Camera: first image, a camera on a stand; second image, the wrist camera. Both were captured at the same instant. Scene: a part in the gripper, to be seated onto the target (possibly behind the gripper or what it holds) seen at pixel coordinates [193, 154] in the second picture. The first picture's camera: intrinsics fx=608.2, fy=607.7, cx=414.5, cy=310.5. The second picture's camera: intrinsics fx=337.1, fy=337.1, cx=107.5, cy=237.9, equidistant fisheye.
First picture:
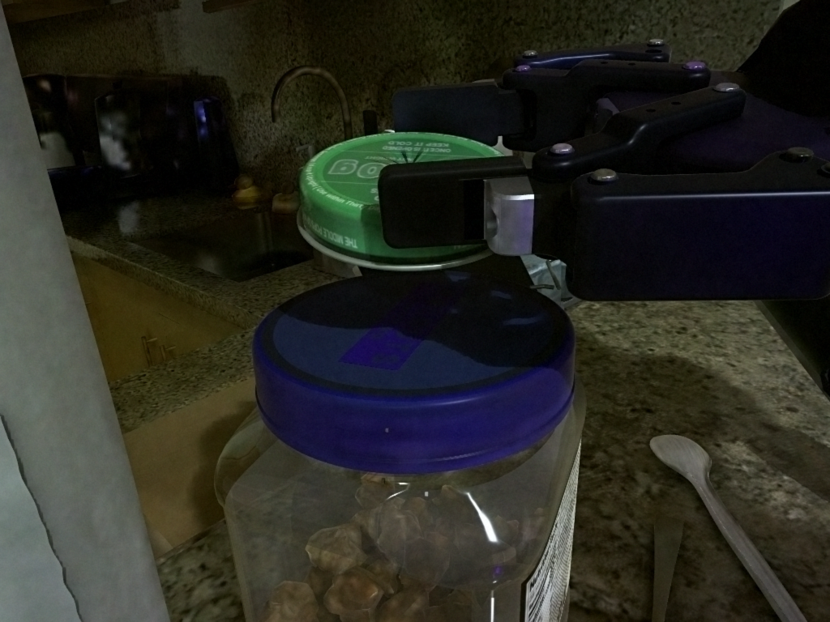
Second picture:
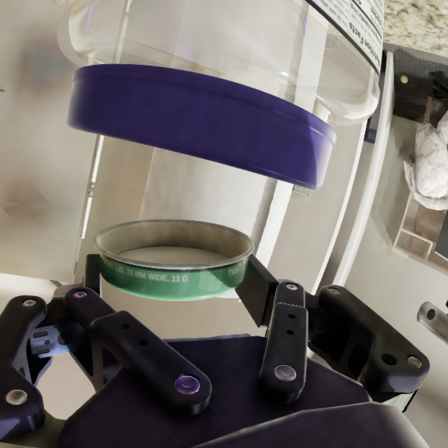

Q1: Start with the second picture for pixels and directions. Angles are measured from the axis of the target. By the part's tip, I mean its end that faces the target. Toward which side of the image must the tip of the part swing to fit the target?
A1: Right
